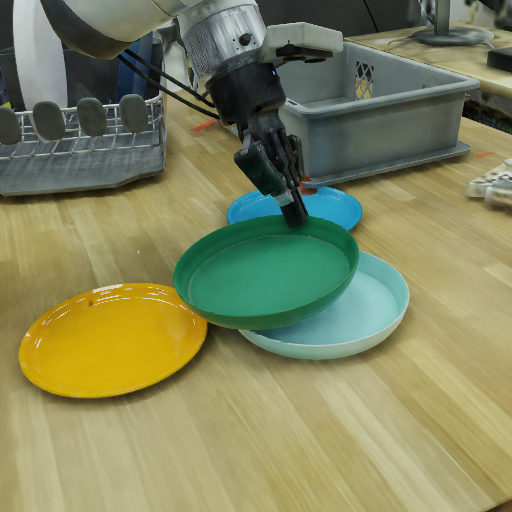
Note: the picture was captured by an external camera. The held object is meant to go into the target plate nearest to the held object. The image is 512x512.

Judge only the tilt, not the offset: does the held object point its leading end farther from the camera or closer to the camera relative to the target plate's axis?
Farther
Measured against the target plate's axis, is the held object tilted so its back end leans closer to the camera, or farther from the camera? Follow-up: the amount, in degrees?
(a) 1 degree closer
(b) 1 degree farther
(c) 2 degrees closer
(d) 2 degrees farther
c
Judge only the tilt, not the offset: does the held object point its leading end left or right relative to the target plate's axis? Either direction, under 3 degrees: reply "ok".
Right
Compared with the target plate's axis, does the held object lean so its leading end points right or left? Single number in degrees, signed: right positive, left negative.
6
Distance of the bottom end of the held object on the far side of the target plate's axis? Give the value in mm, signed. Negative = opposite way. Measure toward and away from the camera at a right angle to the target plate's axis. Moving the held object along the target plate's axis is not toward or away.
4.4
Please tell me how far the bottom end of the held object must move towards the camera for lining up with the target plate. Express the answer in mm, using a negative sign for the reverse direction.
4.4
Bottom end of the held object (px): (268, 278)
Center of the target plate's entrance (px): (314, 288)
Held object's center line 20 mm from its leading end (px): (265, 261)
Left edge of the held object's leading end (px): (186, 288)
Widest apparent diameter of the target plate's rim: 182 px
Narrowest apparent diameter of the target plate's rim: 99 px
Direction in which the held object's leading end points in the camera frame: [0.16, 0.85, 0.51]
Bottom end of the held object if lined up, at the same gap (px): (314, 279)
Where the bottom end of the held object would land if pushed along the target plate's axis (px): (268, 287)
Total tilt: 6 degrees
